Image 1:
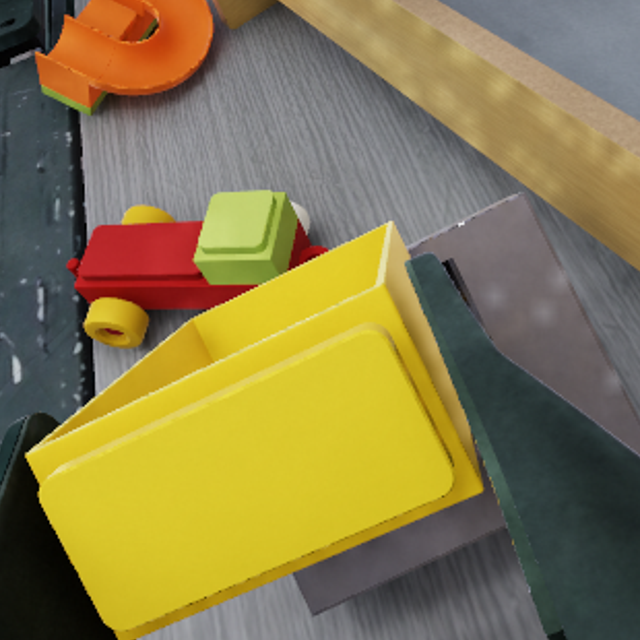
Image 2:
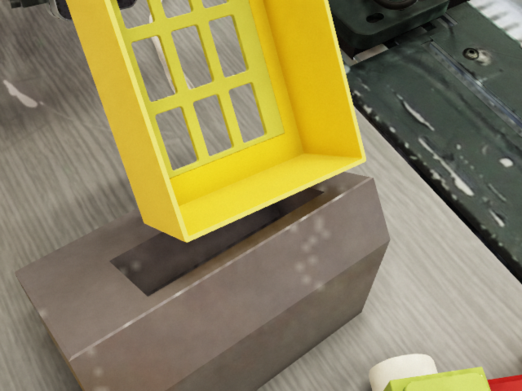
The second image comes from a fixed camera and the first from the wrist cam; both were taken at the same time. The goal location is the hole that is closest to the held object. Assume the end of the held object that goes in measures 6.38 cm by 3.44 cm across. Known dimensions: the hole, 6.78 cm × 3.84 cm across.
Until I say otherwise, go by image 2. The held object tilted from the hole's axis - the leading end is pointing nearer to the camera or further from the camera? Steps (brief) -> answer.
If it were straight, the held object would be seen about 69° from end-on
It's seen about 75° from end-on
Its rear end leans 75 - 69 = 6° further from the camera, so its leading end points nearer to the camera
Final answer: Nearer

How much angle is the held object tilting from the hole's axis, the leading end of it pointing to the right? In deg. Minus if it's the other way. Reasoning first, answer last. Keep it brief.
Leading end at (254, 193)
50 mm back along its center line: (207, 31)
If it were straight, that would be at (198, 34)
The difference has a component of 10.4 px to the right
At about 3.54 px/mm, that's 10.4 / 3.54 = 2.9 mm
Its rear end leans asin(2.9 / 50) = 3° that way, so its leading end points to the left
Final answer: -3

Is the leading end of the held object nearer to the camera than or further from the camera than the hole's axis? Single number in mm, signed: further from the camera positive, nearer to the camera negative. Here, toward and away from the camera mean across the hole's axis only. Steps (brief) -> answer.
Leading end at (254, 193), hole at (215, 226)
Gap along the axis ≈ 12.0 mm
Pushed straight in, it lands at (266, 226)
Its miss has a component of 17.7 px nearer to the camera
Scale that way ≈ 1.23 px/mm
Offset = 17.7 / 1.23 = 14.4 mm
Final answer: -14.4

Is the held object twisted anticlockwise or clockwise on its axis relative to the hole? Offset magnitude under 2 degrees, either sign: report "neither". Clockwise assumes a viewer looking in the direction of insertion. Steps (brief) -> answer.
Across its leading end, its midline runs from (162, 233) to (334, 158)
Matched to the hole, that would run from (162, 233) to (334, 158)
So it's rolled about 0°
Final answer: neither

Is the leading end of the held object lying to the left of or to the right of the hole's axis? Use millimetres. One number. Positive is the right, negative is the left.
15.7

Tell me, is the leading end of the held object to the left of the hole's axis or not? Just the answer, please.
No
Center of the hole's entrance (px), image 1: (376, 369)
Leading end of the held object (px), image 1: (315, 327)
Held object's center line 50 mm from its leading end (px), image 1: (289, 380)
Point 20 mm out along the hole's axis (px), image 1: (377, 382)
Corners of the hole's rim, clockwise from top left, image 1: (242, 359), (452, 257), (512, 378), (300, 479)
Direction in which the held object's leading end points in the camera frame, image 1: [0.12, -0.10, 0.99]
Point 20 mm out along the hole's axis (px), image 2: (194, 174)
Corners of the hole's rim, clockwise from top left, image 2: (107, 261), (265, 175), (325, 191), (148, 296)
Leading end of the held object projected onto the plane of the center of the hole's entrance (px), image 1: (318, 322)

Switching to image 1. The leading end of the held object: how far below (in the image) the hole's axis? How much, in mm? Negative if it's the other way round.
-13.3

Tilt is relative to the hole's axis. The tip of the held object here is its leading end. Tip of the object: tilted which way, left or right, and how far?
3° to the right
